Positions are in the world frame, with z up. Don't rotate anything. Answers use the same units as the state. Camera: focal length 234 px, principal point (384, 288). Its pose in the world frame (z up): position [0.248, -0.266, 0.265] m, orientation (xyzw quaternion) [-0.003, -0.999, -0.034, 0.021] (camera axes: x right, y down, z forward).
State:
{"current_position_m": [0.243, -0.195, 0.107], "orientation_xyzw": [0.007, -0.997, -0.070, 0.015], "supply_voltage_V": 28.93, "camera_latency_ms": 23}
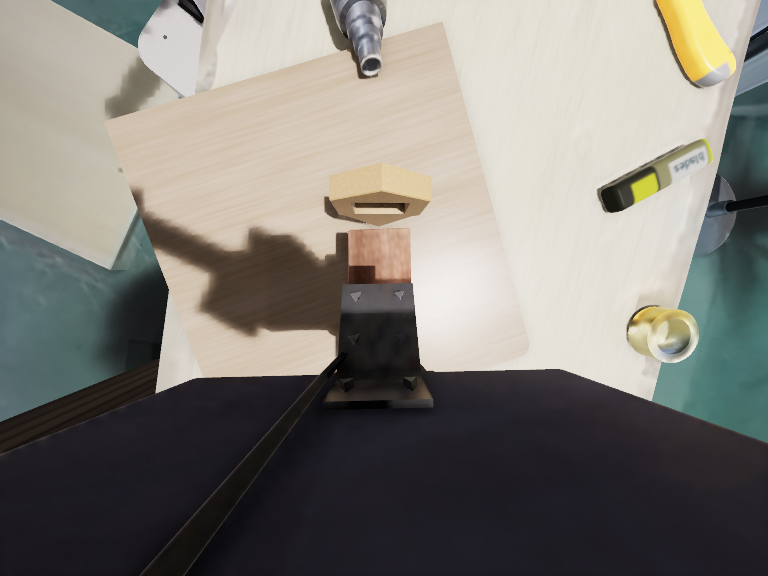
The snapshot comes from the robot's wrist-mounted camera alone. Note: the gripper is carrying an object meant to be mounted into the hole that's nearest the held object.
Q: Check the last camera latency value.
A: 23 ms
